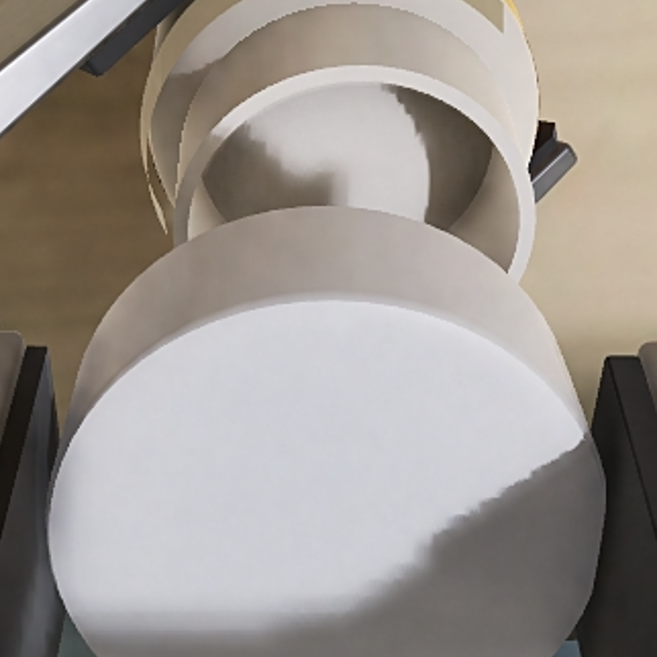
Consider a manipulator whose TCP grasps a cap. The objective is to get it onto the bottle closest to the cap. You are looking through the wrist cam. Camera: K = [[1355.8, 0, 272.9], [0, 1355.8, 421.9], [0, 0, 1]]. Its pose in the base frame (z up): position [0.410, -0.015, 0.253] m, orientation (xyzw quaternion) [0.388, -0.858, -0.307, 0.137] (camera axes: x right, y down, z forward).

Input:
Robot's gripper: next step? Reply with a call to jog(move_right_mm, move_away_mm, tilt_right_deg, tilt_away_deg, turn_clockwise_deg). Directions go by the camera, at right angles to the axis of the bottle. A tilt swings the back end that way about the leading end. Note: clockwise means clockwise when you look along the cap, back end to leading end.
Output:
jog(5.1, 0.4, 0, 8, 0)
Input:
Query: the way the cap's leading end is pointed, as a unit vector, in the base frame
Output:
[-0.11, 0.09, -0.99]
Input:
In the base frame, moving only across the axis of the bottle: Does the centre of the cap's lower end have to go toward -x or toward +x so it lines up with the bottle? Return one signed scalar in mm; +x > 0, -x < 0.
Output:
-3.4
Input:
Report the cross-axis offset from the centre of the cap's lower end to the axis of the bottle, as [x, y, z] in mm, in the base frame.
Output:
[-3.4, -3.9, 0.0]
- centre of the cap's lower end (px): (321, 439)
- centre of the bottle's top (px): (353, 236)
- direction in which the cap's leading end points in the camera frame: [0.00, -0.52, 0.86]
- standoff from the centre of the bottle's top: 40.4 mm
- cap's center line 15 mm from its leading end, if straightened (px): (325, 539)
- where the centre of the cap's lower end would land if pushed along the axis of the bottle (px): (313, 236)
